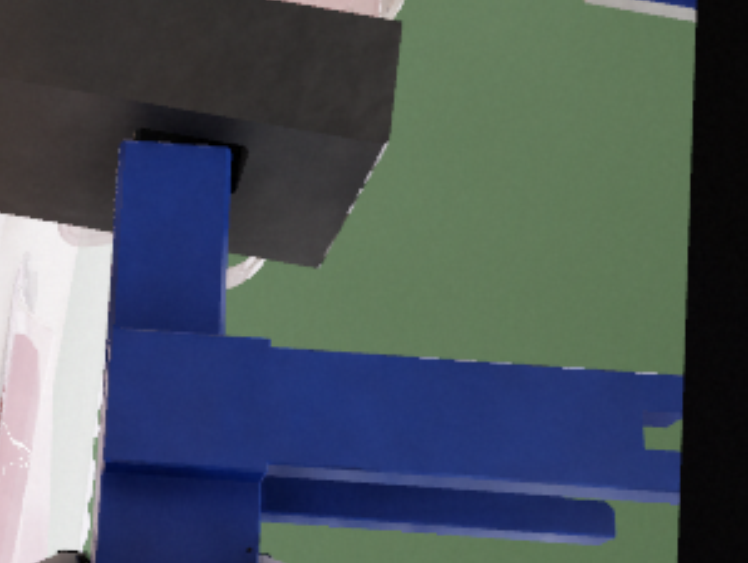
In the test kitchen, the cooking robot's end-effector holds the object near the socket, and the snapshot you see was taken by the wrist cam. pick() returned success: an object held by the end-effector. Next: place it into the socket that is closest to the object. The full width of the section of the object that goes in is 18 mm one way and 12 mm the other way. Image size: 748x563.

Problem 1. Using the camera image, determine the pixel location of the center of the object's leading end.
(172, 163)
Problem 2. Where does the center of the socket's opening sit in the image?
(186, 162)
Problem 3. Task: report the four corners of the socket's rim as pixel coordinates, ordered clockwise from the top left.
(134, 126), (250, 146), (234, 196), (127, 177)
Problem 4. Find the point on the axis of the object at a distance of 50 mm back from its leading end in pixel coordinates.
(157, 446)
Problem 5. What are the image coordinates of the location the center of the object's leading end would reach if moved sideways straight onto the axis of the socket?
(183, 180)
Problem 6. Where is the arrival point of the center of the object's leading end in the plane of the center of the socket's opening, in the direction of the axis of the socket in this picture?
(175, 145)
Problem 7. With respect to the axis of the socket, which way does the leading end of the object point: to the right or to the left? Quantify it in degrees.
Left, 5.6°
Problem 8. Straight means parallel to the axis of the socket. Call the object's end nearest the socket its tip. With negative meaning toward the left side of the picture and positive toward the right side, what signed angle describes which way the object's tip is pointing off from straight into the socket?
-5.6°
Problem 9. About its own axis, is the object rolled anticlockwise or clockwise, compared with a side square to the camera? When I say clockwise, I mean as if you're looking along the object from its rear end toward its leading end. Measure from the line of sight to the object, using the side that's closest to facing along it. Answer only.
Clockwise
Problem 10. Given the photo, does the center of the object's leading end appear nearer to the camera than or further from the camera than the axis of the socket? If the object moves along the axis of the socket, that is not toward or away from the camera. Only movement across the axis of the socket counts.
Nearer
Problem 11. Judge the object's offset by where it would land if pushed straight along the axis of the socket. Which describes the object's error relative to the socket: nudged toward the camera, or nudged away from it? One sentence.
It's nudged toward the camera.
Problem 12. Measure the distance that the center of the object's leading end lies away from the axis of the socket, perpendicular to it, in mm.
4.5 mm
